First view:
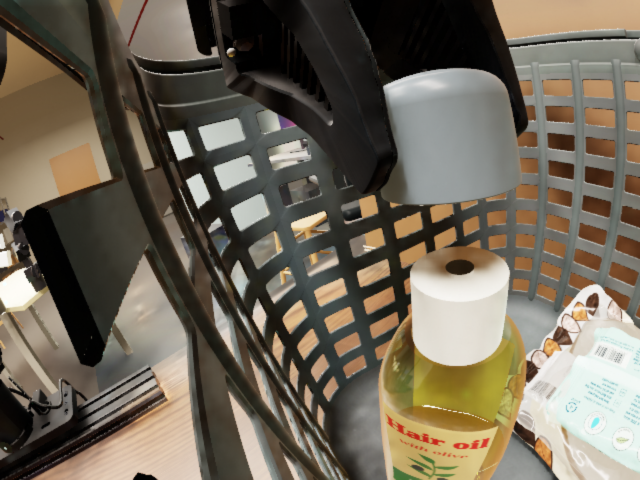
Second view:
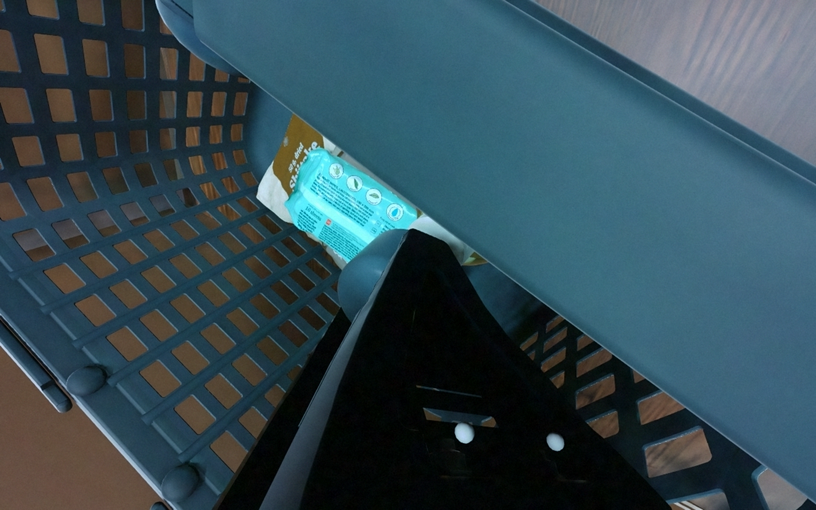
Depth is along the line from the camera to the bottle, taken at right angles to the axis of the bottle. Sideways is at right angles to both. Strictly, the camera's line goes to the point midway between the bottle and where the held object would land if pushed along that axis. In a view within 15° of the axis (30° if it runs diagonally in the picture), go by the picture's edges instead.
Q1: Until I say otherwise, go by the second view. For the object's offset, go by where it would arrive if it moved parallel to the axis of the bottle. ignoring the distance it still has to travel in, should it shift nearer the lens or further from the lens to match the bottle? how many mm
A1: further from the lens, 2 mm

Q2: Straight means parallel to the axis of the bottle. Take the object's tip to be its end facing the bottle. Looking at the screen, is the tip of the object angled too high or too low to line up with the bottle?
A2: Too high
